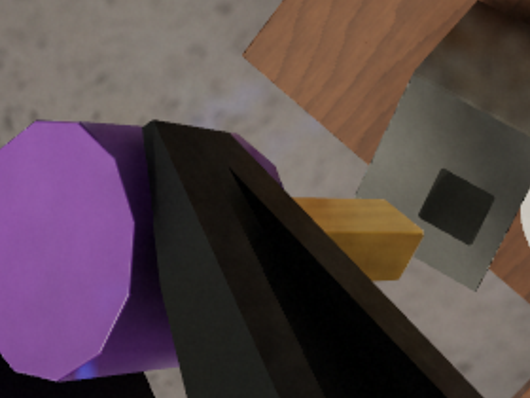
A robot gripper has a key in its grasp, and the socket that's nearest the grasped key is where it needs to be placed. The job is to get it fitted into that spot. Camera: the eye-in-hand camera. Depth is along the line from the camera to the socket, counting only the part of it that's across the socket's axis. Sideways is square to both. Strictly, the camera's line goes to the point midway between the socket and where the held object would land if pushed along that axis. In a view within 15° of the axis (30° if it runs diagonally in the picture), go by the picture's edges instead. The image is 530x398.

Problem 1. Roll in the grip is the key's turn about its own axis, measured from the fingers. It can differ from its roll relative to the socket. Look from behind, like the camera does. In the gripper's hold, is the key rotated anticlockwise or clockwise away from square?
It's rotated anticlockwise by 30.3 degrees.

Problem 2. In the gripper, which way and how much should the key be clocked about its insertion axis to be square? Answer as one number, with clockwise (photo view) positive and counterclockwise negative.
30.3°

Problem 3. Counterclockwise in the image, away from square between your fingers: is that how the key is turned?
Yes

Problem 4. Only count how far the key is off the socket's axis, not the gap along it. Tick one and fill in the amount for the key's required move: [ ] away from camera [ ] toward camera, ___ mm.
Away from camera, 1.0 mm

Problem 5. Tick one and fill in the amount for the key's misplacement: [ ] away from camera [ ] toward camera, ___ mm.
Toward camera, 1.0 mm

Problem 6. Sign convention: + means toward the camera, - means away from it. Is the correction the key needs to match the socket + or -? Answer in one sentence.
The correction is -.

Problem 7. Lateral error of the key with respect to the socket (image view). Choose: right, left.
Left

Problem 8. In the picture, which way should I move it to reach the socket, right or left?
right

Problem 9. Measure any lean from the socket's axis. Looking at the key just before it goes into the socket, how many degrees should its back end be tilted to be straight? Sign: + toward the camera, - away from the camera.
-6.2°

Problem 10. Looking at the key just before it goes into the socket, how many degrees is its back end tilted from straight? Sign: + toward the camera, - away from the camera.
+6.2°

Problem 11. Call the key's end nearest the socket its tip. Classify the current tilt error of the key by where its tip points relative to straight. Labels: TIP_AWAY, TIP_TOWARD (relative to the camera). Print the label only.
TIP_AWAY

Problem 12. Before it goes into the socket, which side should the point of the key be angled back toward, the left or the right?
It should be angled back toward the left.

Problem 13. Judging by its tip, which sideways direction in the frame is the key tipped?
Right

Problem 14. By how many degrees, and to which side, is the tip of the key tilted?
26.8° to the right
